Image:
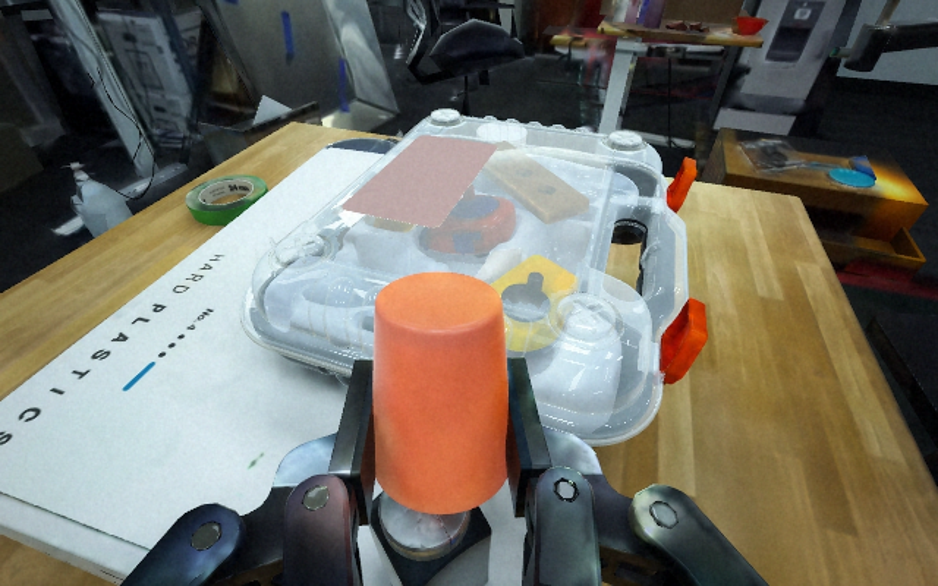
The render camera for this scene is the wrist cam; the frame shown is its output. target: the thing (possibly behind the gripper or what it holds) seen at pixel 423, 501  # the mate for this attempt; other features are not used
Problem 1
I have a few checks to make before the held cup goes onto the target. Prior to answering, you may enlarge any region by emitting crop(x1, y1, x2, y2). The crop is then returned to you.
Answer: crop(300, 176, 710, 586)
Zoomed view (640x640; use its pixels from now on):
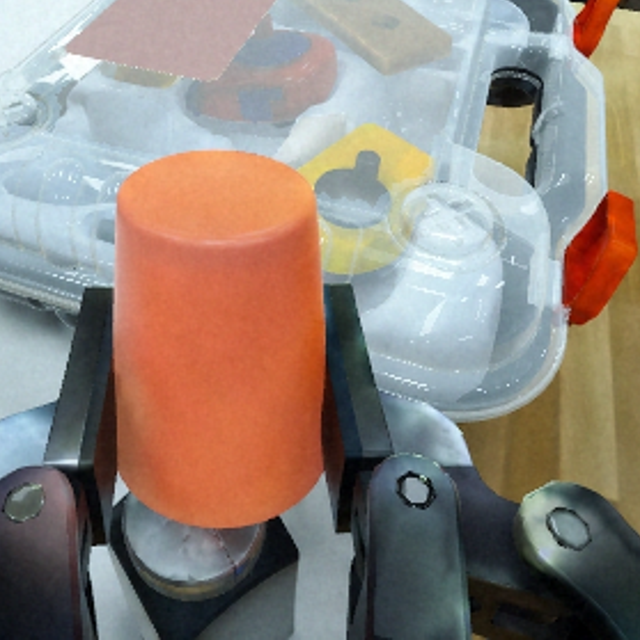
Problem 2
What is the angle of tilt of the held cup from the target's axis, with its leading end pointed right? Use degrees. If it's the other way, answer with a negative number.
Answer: -3
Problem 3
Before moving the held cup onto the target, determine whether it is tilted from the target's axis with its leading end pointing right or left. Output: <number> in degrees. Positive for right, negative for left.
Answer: -3
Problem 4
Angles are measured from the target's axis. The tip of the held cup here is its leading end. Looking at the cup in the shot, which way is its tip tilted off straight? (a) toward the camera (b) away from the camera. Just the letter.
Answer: a
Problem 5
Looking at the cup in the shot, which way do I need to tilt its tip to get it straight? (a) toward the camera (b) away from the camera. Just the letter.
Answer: b
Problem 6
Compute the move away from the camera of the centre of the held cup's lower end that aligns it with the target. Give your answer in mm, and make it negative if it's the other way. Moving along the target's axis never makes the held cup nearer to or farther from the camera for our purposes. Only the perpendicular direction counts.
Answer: -1
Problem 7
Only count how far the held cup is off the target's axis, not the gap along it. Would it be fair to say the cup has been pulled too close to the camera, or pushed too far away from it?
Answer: pushed
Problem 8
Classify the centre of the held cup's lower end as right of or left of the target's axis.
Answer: right
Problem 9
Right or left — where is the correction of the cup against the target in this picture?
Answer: Left
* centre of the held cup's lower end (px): [221, 432]
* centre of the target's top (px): [193, 508]
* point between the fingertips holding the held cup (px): [220, 315]
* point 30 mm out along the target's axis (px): [182, 439]
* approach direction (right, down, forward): [-0.01, 0.74, 0.67]
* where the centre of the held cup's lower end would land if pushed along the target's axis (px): [226, 497]
